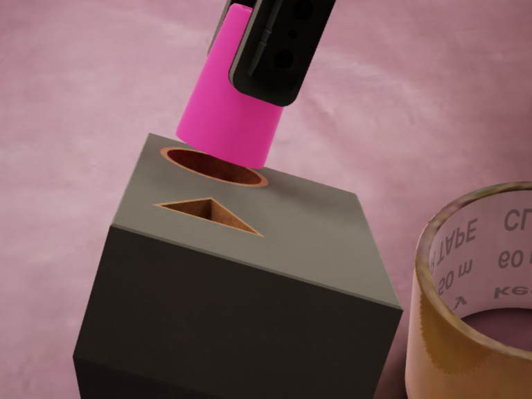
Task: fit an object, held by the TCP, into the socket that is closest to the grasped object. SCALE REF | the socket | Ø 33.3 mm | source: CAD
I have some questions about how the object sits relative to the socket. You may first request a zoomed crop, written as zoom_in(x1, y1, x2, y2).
zoom_in(130, 50, 300, 220)
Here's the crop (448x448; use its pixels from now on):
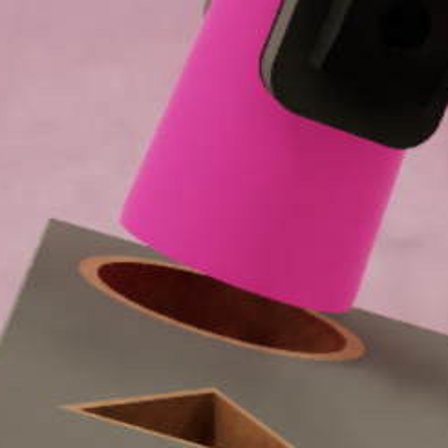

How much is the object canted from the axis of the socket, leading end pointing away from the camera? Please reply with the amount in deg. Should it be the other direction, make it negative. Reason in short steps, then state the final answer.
If it were straight, the object would be seen about 79° from end-on
It's seen about 80° from end-on
Its tail end leans 80 - 79 = 1° away from the camera, so its leading end points toward the camera
Answer: -1

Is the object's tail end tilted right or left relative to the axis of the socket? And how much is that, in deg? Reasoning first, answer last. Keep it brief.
Leading end at (235, 262)
10 mm back along its center line: (264, 189)
If it were straight, that would be at (258, 187)
The difference has a component of 6.1 px right
At about 7.98 px/mm, that's 6.1 / 7.98 = 0.8 mm
Its tail end leans asin(0.8 / 10) = 5° that way, so its leading end points left
Answer: Right, 5°

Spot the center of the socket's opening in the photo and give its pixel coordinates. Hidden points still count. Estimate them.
(222, 306)

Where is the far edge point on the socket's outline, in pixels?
(230, 281)

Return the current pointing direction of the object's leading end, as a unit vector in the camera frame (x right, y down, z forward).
[-0.37, 0.91, 0.20]

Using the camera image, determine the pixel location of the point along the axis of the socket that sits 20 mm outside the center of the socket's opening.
(268, 157)

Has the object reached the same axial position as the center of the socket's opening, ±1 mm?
No

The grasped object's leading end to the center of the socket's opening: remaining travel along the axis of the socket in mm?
6.0 mm

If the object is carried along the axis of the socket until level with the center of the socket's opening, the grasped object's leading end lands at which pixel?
(222, 306)

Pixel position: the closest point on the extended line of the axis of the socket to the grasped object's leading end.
(236, 262)
